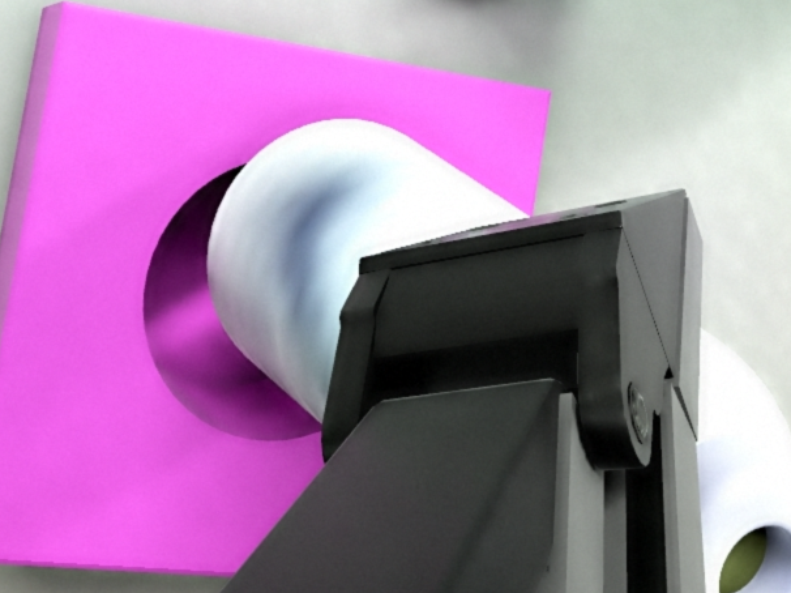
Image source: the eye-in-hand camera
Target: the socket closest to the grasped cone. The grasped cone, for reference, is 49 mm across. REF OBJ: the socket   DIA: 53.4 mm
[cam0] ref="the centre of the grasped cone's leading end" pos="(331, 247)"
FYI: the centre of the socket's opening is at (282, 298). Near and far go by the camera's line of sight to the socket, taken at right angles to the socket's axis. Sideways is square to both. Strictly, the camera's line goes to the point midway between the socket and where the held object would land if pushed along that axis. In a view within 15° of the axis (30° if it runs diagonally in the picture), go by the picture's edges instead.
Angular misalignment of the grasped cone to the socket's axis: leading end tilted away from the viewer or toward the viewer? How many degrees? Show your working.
If it were straight, the grasped cone would be seen about 20° from end-on
It's seen about 27° from end-on
Its tail end leans 27 - 20 = 7° away from the viewer, so its leading end points toward the viewer
So: 7° toward
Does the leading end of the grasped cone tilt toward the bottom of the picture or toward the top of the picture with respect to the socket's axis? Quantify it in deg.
4° up
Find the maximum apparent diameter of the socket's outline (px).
288
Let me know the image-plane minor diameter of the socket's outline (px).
265
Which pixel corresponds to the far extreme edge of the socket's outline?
(394, 365)
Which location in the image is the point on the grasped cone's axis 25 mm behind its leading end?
(386, 289)
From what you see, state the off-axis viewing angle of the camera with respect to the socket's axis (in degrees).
20
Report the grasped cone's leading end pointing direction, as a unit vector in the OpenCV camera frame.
[-0.34, -0.09, 0.94]
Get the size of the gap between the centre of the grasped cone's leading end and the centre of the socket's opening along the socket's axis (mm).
9.7
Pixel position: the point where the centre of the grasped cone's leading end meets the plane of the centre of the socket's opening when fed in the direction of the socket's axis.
(315, 239)
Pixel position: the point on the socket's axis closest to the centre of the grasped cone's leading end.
(297, 308)
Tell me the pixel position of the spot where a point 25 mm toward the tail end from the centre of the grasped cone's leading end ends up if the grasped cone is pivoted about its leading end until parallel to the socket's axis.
(378, 271)
